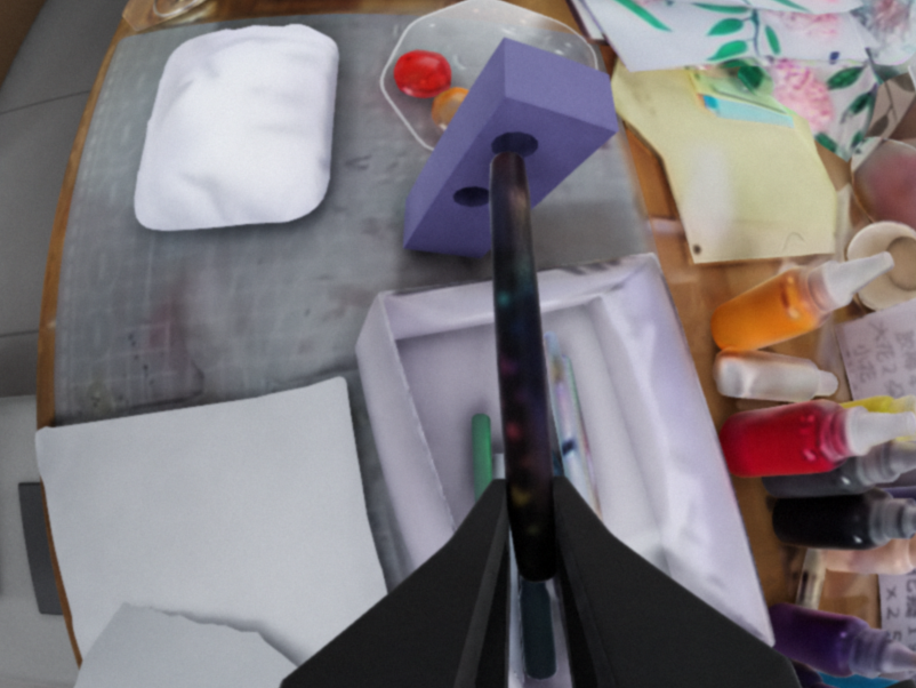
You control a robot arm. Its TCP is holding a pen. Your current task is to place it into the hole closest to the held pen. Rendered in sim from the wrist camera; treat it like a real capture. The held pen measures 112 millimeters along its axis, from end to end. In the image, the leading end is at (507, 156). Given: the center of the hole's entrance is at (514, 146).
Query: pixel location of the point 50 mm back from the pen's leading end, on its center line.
(518, 326)

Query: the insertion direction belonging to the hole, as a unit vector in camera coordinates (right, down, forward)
[-0.07, -0.97, 0.22]

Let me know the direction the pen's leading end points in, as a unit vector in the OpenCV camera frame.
[-0.09, -0.97, 0.22]

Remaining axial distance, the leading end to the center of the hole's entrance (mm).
6.9 mm

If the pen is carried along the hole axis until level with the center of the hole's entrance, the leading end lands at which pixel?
(506, 137)

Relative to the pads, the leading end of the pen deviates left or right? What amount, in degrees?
left, 2°

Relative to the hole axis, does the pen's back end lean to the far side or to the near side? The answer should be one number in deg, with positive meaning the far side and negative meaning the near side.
0

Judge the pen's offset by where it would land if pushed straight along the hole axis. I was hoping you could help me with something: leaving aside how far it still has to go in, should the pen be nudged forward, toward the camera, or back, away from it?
back

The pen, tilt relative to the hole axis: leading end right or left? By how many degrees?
left, 1°
